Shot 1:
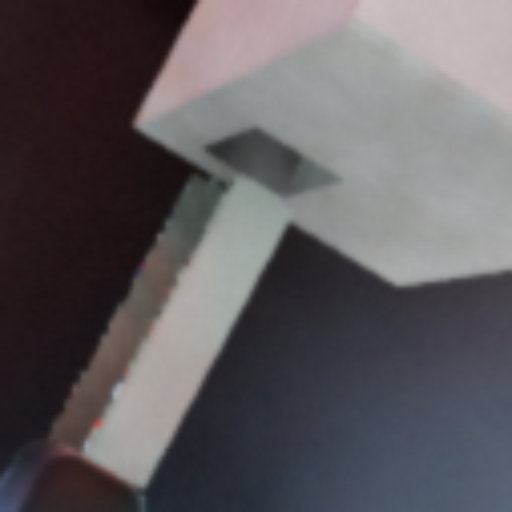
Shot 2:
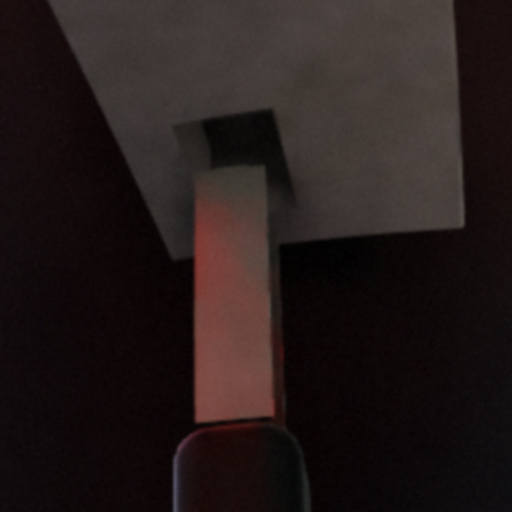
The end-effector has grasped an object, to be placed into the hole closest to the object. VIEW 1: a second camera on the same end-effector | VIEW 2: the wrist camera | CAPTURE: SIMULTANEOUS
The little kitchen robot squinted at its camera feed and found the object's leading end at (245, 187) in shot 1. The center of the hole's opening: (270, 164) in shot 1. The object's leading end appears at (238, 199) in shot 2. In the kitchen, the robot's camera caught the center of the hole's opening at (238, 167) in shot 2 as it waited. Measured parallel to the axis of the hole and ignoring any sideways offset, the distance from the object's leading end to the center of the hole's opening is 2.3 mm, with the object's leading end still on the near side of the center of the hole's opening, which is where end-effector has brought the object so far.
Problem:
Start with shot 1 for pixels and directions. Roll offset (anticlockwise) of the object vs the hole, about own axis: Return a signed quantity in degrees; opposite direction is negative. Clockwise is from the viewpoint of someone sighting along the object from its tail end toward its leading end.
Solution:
-4
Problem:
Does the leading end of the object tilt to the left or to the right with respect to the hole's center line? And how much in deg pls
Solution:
2° right
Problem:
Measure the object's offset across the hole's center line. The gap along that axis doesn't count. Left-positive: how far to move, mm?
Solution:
-1.0 mm
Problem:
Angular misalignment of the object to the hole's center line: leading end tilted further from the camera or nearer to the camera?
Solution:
nearer
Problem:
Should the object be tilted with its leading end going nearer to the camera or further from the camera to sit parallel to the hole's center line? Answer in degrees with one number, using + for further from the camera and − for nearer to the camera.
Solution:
6
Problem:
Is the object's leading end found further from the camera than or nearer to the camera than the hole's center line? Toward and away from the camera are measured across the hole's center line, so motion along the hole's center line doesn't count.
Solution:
further
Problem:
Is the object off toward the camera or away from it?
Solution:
away
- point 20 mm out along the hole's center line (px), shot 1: (165, 372)
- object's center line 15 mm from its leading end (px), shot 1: (161, 341)
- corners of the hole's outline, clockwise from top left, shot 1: (200, 148), (256, 126), (344, 180), (282, 198)
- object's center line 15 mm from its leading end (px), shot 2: (241, 329)
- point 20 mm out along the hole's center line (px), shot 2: (236, 327)
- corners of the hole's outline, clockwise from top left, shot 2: (170, 125), (272, 108), (298, 207), (208, 220)
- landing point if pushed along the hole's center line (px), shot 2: (238, 183)
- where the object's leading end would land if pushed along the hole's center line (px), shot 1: (256, 164)
